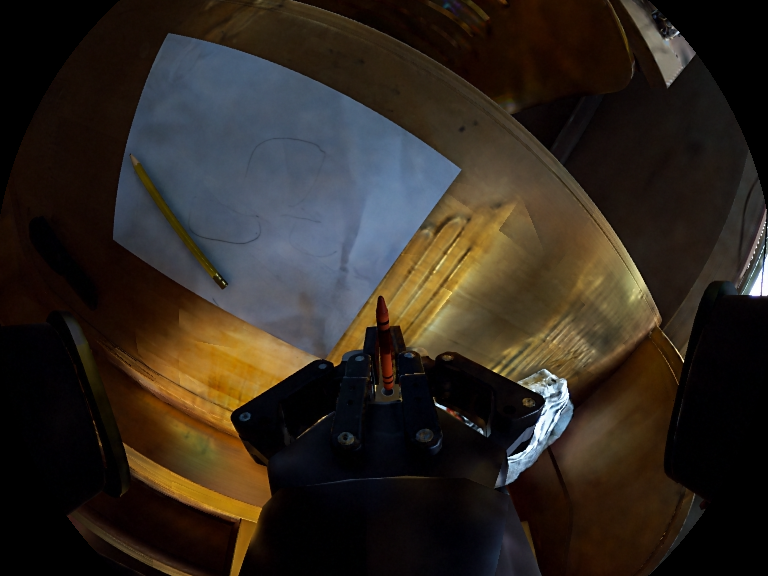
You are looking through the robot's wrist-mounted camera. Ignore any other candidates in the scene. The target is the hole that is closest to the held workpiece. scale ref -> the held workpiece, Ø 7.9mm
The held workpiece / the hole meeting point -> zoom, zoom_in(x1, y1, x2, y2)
zoom_in(340, 350, 440, 450)
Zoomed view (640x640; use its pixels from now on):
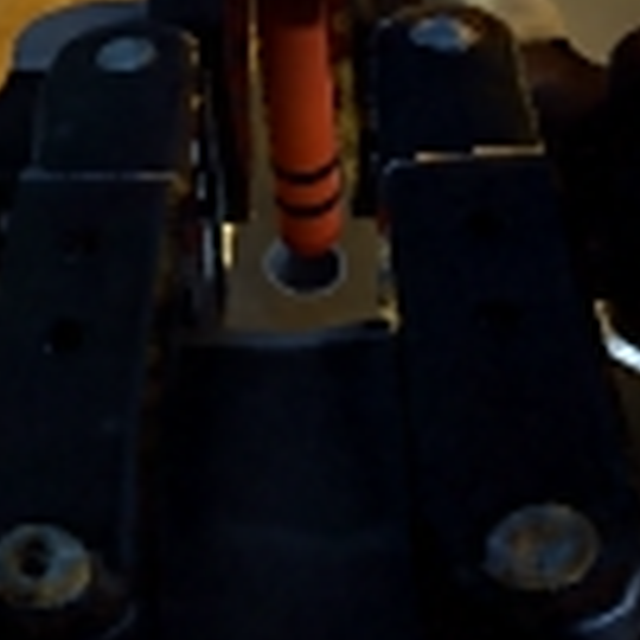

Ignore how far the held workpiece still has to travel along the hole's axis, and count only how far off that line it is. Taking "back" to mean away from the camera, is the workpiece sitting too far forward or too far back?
too far forward

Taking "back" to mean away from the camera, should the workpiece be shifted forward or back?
back

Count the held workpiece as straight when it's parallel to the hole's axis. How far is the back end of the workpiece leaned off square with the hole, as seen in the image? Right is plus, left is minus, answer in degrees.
-8°

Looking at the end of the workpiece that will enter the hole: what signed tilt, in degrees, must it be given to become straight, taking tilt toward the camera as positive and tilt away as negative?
3°

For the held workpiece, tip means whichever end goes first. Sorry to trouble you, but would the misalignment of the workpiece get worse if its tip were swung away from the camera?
Yes
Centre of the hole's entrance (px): (305, 265)
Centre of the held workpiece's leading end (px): (310, 232)
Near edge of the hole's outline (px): (300, 292)
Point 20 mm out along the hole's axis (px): (320, 164)
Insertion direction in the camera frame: [-0.08, 0.87, 0.49]
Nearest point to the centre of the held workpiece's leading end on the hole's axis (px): (312, 221)
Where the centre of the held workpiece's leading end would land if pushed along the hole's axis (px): (303, 276)
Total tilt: 9°
